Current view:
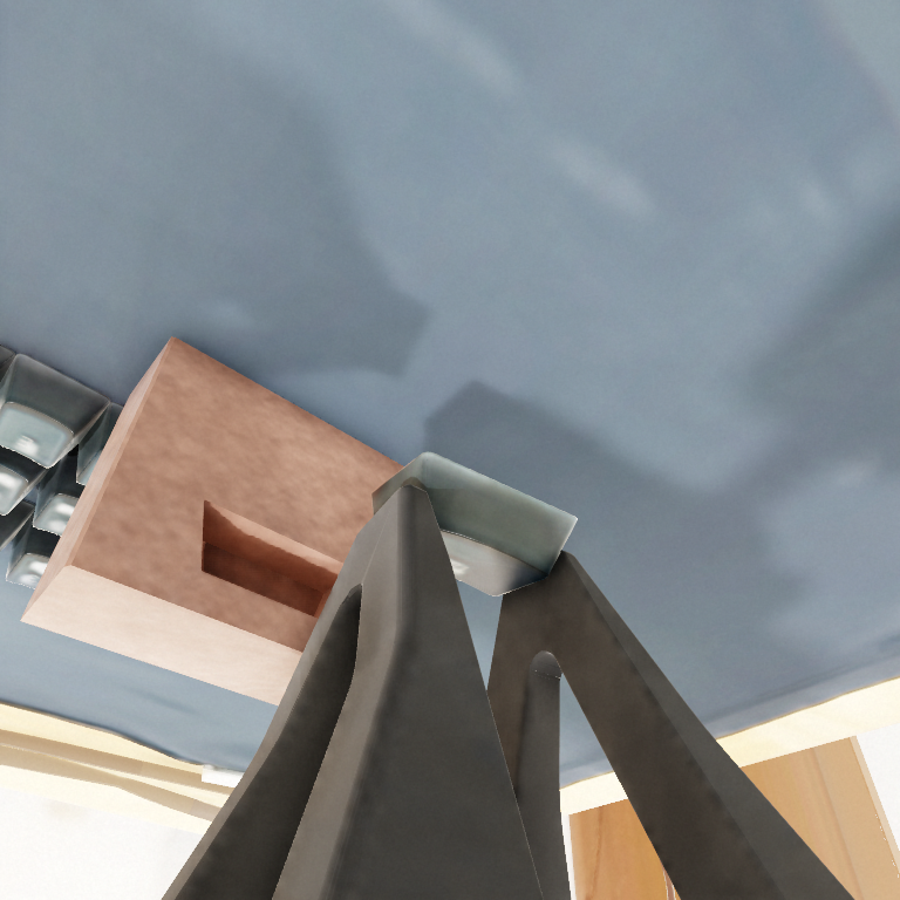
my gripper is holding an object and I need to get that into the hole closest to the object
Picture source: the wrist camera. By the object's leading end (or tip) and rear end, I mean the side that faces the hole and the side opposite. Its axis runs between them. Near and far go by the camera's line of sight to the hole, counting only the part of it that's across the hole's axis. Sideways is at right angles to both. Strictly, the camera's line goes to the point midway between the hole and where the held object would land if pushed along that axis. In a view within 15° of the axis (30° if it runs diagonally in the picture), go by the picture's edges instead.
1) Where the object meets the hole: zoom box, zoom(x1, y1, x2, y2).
zoom(160, 290, 680, 810)
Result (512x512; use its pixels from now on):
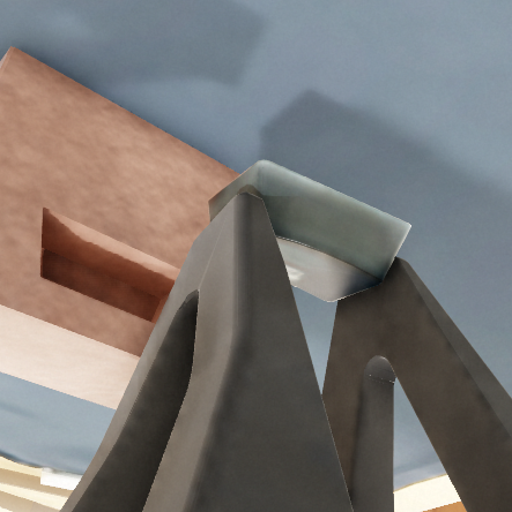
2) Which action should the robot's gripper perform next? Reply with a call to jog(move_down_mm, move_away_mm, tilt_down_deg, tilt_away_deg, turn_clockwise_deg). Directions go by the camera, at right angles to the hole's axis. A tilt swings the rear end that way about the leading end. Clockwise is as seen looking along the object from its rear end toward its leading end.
jog(-13.5, -9.6, -1, 13, 0)
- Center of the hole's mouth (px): (115,272)
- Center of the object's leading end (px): (274,256)
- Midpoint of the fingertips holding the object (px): (303,247)
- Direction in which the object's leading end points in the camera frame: [-0.53, 0.42, 0.73]
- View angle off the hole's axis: 40°
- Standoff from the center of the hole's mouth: 0.022 m
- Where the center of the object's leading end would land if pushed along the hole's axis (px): (195,310)
